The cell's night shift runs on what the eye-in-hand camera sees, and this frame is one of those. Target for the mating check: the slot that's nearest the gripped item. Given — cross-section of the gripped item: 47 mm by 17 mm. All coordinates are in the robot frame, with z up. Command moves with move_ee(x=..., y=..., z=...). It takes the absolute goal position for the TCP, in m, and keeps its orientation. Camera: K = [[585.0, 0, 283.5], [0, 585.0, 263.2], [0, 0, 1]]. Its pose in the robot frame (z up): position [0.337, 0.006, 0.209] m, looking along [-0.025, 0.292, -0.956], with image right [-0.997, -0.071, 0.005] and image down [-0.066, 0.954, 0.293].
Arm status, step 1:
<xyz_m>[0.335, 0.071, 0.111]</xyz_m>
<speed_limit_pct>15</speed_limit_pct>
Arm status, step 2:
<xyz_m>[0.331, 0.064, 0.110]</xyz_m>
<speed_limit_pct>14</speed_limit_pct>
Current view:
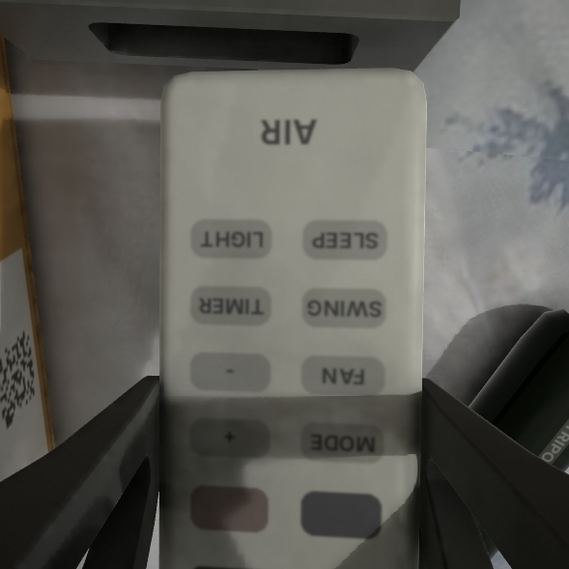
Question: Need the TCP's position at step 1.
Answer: [0.335, 0.071, 0.111]
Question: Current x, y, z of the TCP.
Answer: [0.331, 0.064, 0.110]
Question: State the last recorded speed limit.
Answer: 14%
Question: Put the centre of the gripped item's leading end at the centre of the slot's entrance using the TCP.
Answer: move_ee(x=0.344, y=0.059, z=0.106)
